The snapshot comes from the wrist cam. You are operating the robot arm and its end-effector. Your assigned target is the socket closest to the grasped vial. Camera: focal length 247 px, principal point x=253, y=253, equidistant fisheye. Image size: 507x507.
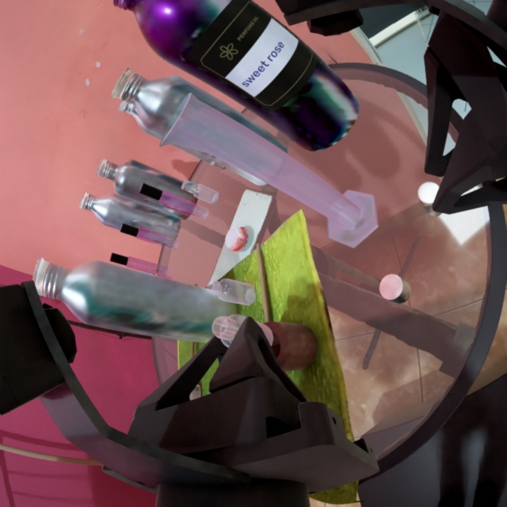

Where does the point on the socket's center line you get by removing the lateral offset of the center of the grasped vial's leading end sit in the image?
x=262, y=346

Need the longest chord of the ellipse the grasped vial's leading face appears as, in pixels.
29

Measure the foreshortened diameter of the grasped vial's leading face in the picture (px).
26

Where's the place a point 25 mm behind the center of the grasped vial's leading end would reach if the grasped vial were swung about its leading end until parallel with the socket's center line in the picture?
x=233, y=337

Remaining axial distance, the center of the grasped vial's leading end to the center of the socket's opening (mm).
6.7 mm

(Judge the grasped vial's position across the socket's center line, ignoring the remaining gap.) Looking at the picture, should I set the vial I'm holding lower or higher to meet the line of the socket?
lower

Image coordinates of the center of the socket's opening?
x=268, y=347

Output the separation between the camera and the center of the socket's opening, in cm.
19.3 cm

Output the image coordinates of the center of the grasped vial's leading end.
x=260, y=339

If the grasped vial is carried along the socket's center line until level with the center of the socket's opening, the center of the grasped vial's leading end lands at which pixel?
x=266, y=339

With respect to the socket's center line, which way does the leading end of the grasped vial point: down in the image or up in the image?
down

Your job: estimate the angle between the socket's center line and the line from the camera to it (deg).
46

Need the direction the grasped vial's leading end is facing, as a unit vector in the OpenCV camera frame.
[0.48, 0.43, 0.76]

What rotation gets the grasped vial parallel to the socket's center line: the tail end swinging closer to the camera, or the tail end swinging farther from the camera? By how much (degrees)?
20° farther

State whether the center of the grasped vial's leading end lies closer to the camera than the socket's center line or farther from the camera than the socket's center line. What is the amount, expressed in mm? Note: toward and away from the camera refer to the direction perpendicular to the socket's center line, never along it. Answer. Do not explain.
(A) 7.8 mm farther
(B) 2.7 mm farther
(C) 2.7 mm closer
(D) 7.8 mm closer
B

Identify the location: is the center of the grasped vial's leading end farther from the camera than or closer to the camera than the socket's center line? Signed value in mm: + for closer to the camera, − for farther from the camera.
-2.7
